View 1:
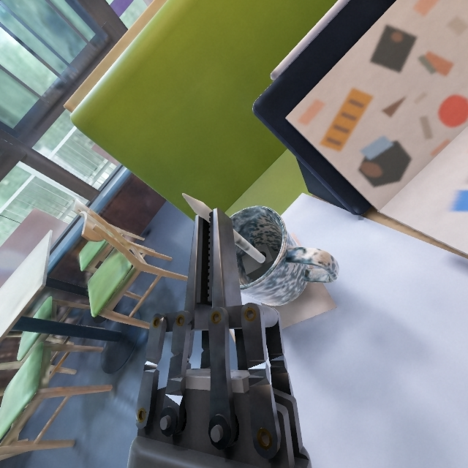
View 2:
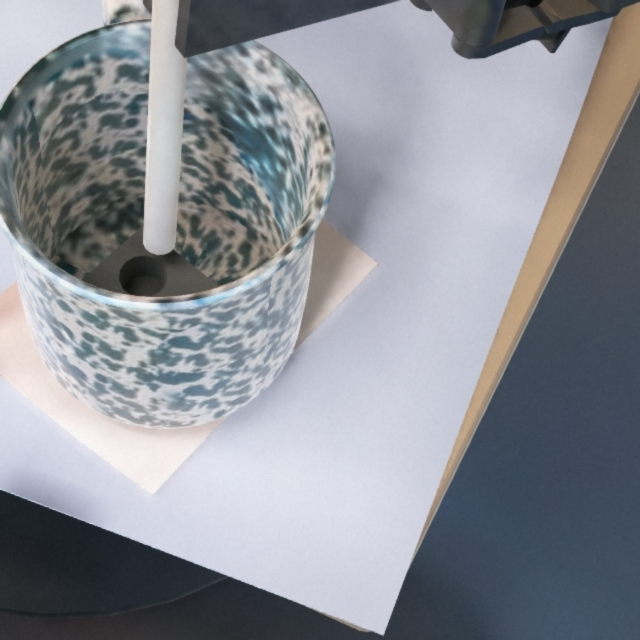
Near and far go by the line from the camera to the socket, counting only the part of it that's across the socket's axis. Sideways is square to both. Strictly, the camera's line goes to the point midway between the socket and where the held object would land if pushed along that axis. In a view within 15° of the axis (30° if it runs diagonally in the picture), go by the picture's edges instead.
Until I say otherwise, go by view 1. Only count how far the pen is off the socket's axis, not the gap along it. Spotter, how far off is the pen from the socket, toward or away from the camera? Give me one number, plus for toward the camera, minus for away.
+8.0 mm

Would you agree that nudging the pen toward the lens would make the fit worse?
Yes

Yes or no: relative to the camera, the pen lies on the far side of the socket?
No

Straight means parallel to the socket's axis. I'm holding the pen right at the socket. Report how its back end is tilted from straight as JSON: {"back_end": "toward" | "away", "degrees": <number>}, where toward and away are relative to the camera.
{"back_end": "toward", "degrees": 7}

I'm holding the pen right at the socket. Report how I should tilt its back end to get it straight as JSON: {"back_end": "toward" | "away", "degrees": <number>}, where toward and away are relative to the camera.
{"back_end": "away", "degrees": 7}

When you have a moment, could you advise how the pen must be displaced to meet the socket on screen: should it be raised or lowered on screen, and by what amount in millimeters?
Raised, 2.0 mm
